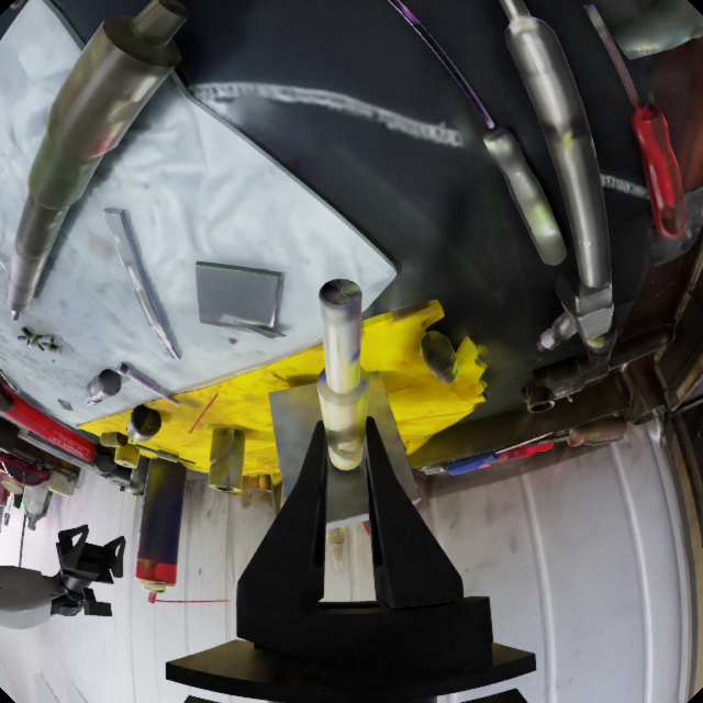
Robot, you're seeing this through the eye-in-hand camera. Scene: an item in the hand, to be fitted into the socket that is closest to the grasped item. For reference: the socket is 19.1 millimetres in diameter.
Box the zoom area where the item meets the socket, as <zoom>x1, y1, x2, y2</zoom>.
<zoom>290, 390, 400, 500</zoom>
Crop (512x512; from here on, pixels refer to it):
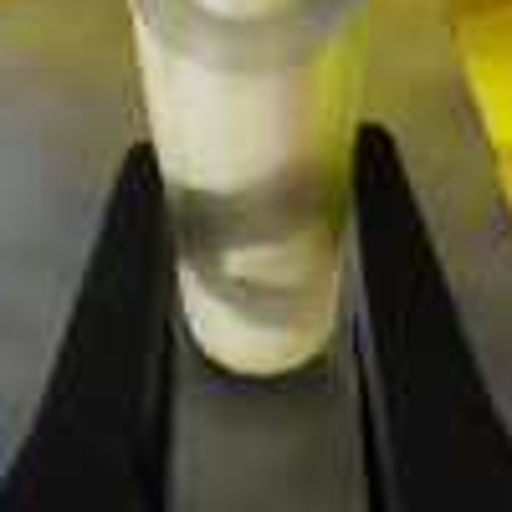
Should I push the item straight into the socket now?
Yes. It's lined up and straight, so slide it straight in.
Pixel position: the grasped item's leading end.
(262, 303)
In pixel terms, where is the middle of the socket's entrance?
(263, 317)
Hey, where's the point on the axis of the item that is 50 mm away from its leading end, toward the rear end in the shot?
(255, 123)
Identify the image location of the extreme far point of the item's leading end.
(262, 232)
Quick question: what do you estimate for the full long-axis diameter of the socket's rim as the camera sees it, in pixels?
165 px
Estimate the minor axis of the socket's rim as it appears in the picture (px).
153 px
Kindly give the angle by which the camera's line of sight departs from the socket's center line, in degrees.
17°
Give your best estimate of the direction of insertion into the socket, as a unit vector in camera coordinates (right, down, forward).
[-0.02, 0.57, 0.82]
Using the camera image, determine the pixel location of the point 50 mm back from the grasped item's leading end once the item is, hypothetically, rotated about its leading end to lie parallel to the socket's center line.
(263, 129)
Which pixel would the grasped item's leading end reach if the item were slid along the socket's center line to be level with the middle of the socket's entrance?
(261, 319)
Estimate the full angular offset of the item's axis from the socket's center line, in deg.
1°
